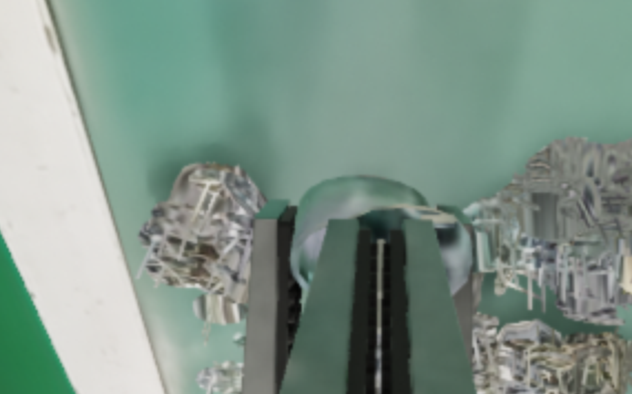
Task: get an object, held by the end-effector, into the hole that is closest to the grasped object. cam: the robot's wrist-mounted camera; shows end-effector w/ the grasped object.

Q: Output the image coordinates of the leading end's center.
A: (402, 255)

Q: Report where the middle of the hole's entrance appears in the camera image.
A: (362, 264)

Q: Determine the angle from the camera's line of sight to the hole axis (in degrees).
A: 47

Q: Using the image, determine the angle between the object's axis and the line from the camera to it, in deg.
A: 33

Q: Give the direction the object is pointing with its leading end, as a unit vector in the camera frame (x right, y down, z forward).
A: [0.02, -0.45, 0.89]

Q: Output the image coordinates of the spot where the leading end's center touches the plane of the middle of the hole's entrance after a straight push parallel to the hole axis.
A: (401, 235)

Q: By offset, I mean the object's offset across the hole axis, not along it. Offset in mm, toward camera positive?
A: 7.5 mm

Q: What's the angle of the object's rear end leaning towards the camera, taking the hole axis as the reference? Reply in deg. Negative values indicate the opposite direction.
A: 13

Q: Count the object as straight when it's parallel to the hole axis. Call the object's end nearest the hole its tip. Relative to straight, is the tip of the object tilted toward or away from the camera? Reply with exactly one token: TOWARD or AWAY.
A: AWAY

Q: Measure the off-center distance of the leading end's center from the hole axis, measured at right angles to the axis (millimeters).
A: 10.3
